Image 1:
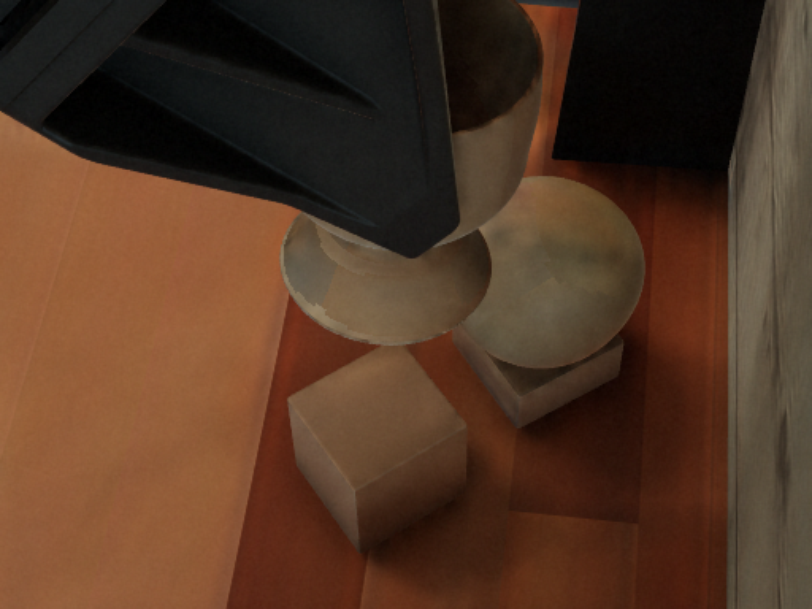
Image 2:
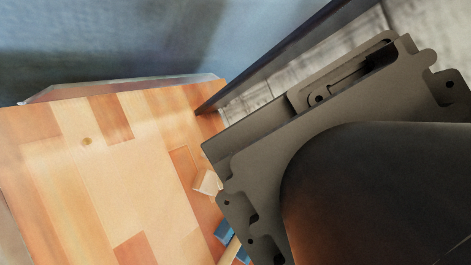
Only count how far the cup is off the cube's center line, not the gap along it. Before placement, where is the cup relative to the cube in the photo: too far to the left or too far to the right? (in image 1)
It's too far to the right.

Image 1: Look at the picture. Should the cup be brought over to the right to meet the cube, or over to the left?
left

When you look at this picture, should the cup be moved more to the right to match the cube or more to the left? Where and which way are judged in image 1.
left

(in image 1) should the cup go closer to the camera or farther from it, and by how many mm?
closer to the camera, 4.0 mm

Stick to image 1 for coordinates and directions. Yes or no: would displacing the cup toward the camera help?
Yes

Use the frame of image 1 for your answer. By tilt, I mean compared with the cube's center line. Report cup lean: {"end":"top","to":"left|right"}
{"end":"top","to":"right"}

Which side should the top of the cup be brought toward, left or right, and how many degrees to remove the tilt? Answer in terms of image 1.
Left, 5°

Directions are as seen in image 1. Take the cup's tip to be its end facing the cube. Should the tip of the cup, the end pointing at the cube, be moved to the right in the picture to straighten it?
Yes

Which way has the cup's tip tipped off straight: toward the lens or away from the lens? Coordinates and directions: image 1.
Toward the lens, by 5°.

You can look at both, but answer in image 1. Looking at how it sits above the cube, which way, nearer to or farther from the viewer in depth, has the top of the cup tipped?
Away from the viewer

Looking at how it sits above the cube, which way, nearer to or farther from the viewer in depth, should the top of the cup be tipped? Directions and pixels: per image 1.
Toward the viewer
